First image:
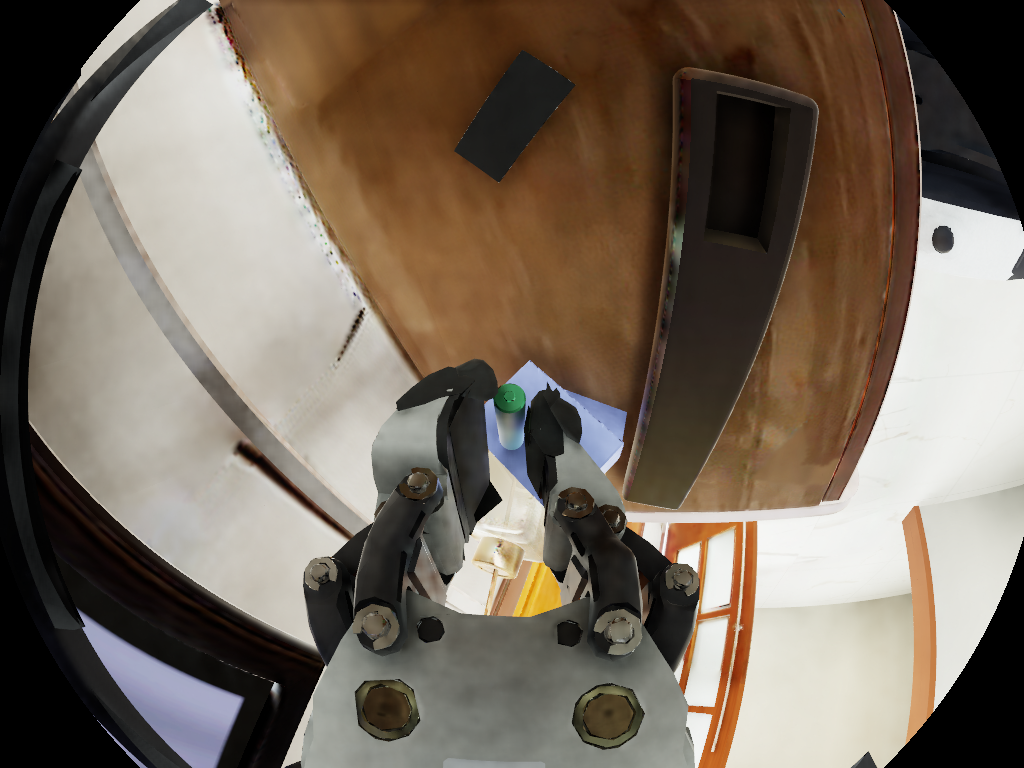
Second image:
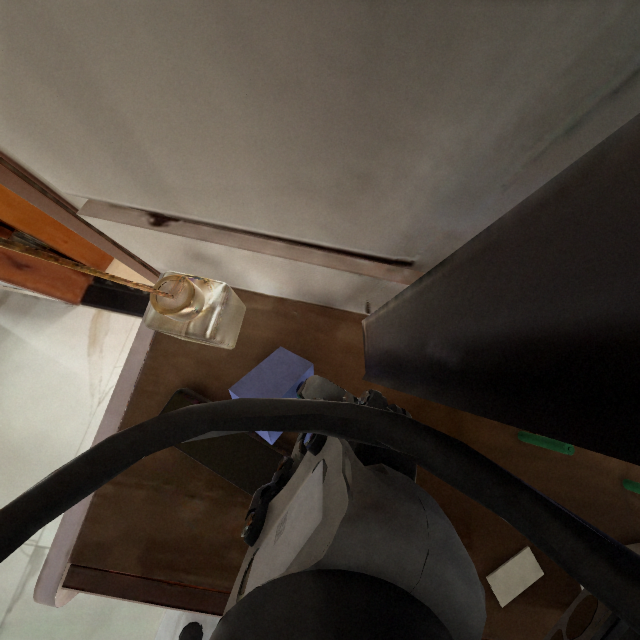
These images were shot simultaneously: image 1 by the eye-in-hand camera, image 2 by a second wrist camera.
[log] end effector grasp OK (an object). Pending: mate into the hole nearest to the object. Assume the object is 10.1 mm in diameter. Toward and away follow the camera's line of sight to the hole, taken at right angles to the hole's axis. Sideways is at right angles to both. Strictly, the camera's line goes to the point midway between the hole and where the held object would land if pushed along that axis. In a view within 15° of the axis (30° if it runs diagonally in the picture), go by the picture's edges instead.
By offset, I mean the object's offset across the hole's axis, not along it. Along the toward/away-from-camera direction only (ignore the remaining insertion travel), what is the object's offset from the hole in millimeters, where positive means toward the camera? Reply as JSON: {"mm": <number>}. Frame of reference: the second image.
{"mm": 2.1}
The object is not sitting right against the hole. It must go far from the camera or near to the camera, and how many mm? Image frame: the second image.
Far from the camera, by 2.1 mm.
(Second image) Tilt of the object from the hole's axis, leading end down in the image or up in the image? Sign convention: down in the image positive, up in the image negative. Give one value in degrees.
-10
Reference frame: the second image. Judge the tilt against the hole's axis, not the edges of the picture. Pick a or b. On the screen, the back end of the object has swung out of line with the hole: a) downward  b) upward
a
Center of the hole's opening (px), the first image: (509, 434)
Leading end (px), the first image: (511, 438)
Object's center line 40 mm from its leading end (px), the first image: (509, 402)
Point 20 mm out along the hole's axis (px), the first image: (497, 421)
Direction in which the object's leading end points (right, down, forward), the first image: [0.02, 0.43, 0.90]
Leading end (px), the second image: (300, 391)
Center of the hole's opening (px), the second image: (300, 387)
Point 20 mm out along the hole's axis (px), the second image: (320, 399)
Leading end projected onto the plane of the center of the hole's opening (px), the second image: (297, 389)
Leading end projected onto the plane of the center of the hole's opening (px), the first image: (513, 440)
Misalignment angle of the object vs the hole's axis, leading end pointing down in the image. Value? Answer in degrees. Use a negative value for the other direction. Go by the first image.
4
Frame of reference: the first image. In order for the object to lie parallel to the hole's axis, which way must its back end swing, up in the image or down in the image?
Down
